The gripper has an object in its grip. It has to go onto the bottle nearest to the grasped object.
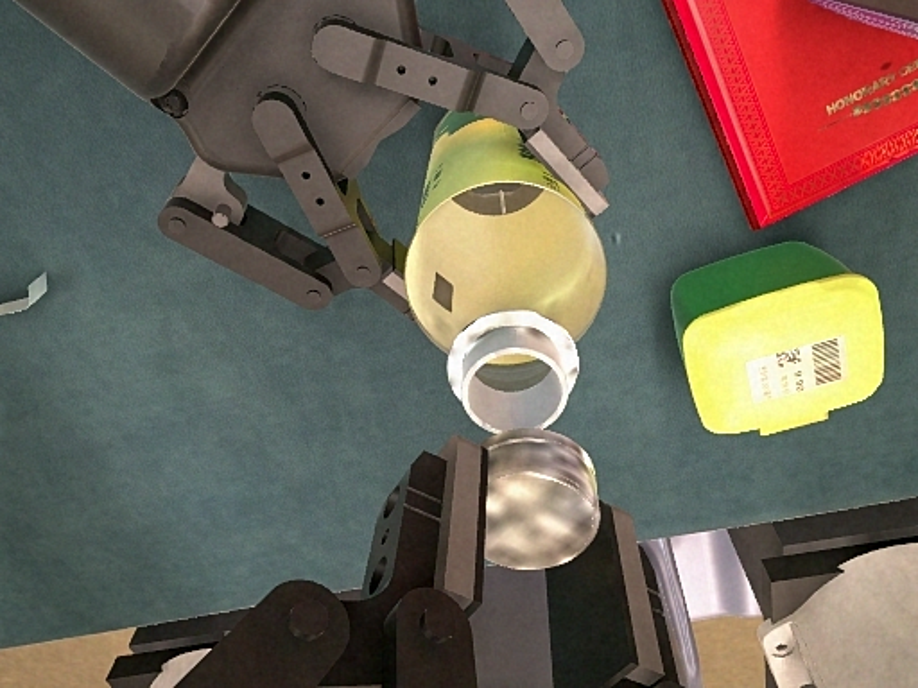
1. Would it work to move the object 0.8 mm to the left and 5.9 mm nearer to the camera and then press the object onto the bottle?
Yes. It's already straight, so go ahead.
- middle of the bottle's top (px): [514, 394]
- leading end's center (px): [526, 480]
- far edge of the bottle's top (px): [518, 436]
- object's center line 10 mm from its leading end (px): [529, 515]
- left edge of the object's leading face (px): [459, 484]
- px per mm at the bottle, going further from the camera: 3.5
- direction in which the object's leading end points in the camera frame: [0.04, -0.52, 0.85]
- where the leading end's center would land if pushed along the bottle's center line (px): [520, 414]
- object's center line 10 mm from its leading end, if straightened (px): [530, 515]
